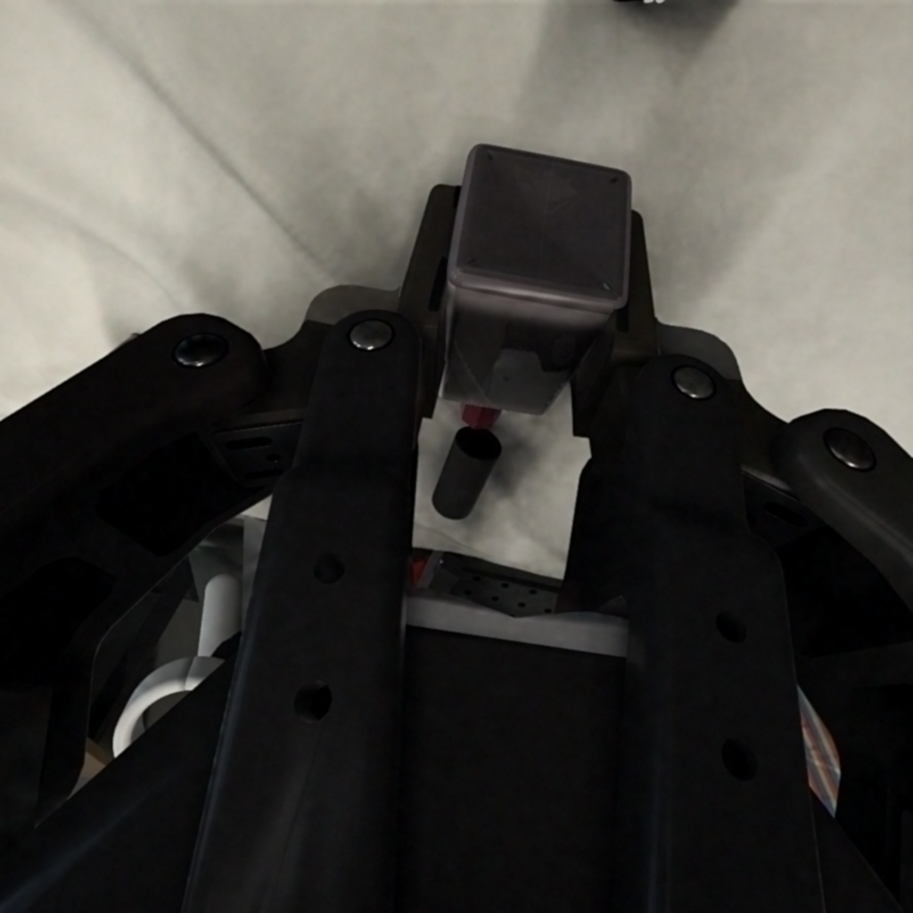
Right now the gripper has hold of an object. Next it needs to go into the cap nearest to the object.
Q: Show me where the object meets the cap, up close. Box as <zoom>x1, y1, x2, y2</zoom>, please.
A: <zoom>330, 250, 540, 460</zoom>
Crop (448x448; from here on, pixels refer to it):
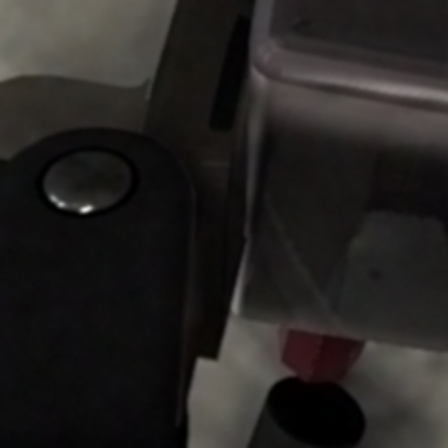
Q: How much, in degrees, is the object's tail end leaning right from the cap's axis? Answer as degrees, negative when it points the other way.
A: -0.8
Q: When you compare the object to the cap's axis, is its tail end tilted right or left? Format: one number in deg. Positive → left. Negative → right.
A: 0.8
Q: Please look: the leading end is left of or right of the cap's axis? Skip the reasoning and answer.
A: left
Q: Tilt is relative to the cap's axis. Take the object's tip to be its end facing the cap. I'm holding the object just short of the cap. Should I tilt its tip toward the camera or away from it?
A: Toward the camera.
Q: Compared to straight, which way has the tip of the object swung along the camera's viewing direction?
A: Away from the camera
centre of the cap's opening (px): [316, 410]
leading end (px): [318, 344]
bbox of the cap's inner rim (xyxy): [274, 379, 358, 443]
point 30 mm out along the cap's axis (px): [383, 260]
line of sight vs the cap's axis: 49.0°
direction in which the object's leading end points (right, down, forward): [-0.08, 0.28, 0.96]
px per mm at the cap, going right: 6.2
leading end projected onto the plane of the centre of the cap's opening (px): [293, 404]
